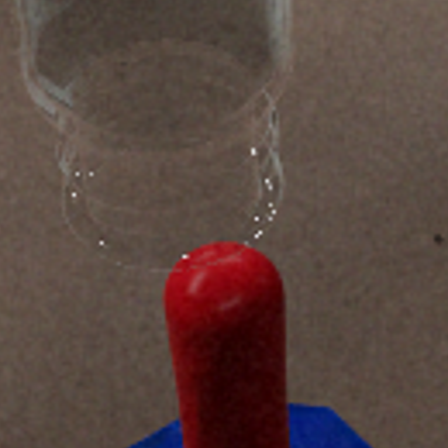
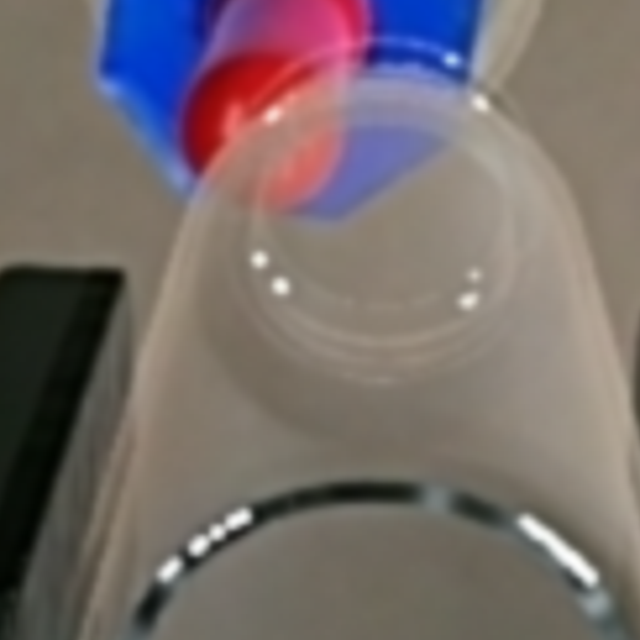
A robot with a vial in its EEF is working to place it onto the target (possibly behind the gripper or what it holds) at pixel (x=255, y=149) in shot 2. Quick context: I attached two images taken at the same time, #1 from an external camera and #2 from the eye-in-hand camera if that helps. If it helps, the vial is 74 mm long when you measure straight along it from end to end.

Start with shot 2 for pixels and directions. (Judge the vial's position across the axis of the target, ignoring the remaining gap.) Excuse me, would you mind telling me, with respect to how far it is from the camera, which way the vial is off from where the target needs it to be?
Too far from the camera

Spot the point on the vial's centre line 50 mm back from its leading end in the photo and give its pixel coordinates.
(379, 489)

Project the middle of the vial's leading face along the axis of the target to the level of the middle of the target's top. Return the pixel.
(383, 182)

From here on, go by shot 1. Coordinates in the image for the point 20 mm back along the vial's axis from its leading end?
(157, 44)

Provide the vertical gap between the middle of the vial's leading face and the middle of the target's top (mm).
1 mm

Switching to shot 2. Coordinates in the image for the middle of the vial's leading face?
(383, 187)

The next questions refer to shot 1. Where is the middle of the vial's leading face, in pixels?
(173, 199)

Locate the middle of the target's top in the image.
(221, 262)

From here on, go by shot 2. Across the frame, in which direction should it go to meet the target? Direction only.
left

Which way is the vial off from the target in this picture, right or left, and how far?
Right, 10 mm

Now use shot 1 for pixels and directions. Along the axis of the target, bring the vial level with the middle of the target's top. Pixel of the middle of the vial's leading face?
(174, 208)

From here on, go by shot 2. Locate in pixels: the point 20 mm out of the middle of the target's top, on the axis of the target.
(233, 236)

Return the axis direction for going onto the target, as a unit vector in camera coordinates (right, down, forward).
[-0.06, -0.16, 0.99]

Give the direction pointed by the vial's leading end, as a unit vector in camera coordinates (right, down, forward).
[-0.06, -0.16, 0.99]

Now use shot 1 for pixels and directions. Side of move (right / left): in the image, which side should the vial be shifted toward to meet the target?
Right

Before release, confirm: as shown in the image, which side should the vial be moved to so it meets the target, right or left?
Right
